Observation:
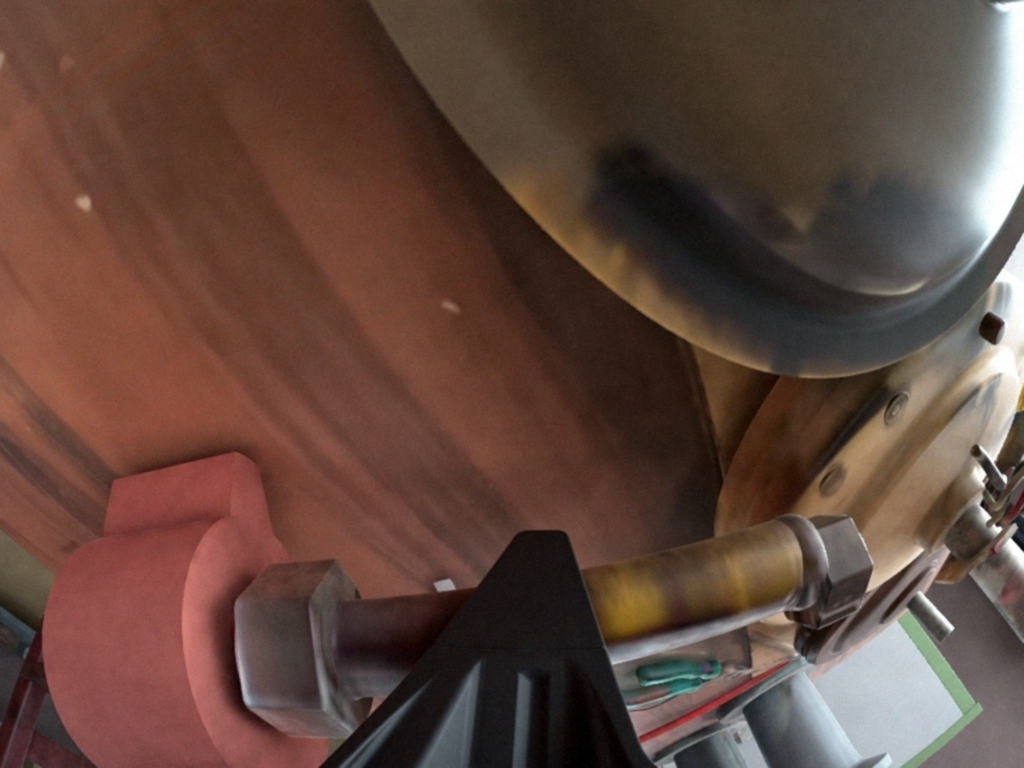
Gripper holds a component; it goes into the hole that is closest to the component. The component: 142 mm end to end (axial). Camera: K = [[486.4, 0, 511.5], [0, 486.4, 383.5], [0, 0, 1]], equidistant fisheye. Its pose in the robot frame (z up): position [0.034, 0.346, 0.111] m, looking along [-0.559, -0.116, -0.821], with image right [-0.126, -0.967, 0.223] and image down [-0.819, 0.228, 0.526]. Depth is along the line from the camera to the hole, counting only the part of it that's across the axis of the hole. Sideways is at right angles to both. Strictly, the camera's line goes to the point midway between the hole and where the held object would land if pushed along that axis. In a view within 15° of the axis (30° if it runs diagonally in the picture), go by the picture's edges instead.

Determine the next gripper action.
Swing the component's tail end 5.5° up in the image, pivoting on its leading end. Shift the component 1.4 mm down in the image and 11.4 mm farther from the camera. Then slide it straight in.

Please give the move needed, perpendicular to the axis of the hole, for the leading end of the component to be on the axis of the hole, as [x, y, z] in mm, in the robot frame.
[-10.6, 0.0, -4.5]

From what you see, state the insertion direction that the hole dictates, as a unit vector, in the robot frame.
[0.00, 1.00, 0.00]

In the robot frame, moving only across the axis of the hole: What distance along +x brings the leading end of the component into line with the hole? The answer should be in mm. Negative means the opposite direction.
-10.6

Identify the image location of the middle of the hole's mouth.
[273, 655]

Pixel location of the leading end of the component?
[274, 650]

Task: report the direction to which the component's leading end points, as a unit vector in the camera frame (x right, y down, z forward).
[-0.99, 0.15, -0.07]

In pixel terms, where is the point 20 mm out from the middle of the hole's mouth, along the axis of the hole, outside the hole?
[342, 647]

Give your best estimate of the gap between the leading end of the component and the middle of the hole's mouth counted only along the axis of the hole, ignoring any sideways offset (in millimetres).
6.4 mm

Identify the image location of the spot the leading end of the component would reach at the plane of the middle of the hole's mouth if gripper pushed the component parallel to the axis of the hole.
[251, 652]
